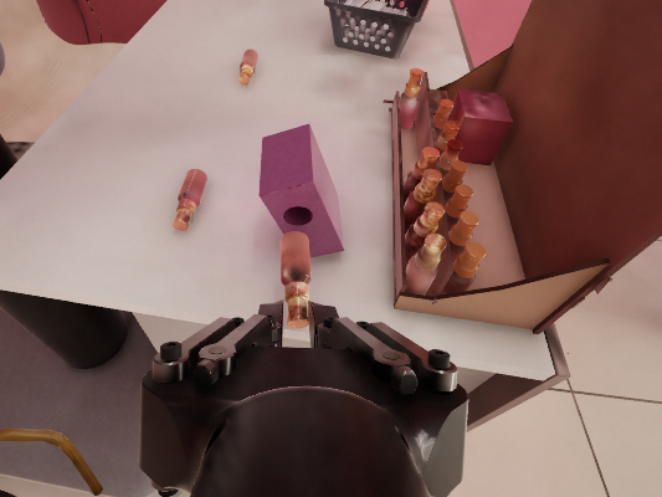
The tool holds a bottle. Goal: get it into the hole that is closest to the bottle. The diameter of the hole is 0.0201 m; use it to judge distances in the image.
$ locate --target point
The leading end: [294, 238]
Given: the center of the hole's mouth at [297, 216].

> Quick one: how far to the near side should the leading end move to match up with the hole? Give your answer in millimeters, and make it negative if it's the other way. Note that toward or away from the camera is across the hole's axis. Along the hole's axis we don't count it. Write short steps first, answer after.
Leading end at [294, 238], hole at [297, 216]
Gap along the axis ≈ 13.3 mm
Pushed straight in, it lands at [294, 222]
Its miss has a component of 6.2 px to the far side
Scale that way ≈ 0.93 px/mm
Offset = 6.2 / 0.93 = 6.7 mm
Answer: 6.7
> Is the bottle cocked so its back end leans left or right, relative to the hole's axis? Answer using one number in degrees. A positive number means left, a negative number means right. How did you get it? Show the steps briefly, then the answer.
Leading end at [294, 238]
50 mm back along its center line: [297, 309]
If it were straight, that would be at [295, 308]
The difference has a component of 1.8 px right
At about 1.74 px/mm, that's 1.8 / 1.74 = 1.0 mm
Its back end leans asin(1.0 / 50) = 1° that way, so its leading end points left
Answer: -1
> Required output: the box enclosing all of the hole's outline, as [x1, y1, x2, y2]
[283, 206, 312, 225]
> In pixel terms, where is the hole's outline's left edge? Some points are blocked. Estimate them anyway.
[282, 216]
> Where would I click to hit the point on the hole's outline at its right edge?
[313, 216]
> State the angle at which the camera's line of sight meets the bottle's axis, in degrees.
55°
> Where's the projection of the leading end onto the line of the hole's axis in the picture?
[298, 232]
